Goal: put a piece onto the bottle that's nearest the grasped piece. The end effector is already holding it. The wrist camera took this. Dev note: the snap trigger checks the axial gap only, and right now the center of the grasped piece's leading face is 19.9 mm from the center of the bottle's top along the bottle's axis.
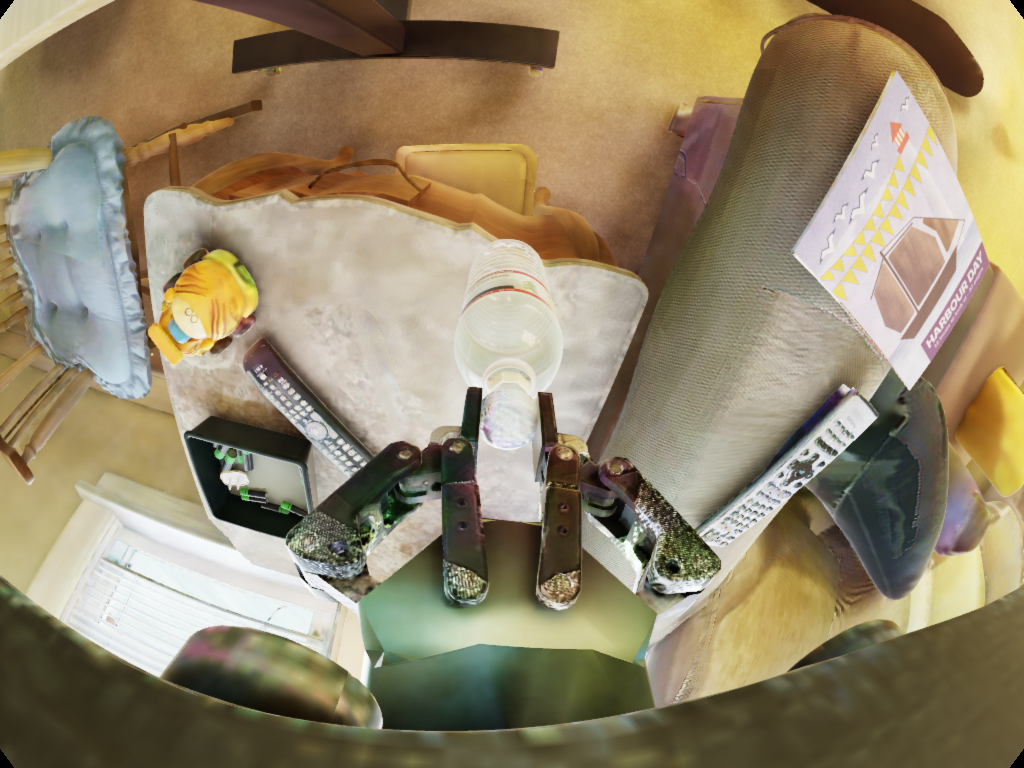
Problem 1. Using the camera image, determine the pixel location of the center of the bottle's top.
[509, 397]
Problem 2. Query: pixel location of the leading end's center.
[507, 413]
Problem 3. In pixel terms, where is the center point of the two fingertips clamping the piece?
[507, 405]
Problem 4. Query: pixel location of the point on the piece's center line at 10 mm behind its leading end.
[507, 427]
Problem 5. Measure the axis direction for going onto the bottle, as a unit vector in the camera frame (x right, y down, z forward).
[-0.01, -0.56, 0.83]
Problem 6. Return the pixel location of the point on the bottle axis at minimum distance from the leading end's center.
[509, 423]
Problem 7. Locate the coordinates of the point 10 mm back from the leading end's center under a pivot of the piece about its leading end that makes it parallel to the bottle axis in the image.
[507, 427]
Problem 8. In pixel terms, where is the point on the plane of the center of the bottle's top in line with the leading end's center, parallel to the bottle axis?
[507, 388]
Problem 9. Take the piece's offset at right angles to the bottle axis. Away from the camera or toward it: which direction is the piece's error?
Toward the camera.
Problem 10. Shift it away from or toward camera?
Away
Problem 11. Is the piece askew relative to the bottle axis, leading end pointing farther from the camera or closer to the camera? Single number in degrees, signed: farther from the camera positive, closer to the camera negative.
+1
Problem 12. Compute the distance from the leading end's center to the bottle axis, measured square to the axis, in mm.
5.9
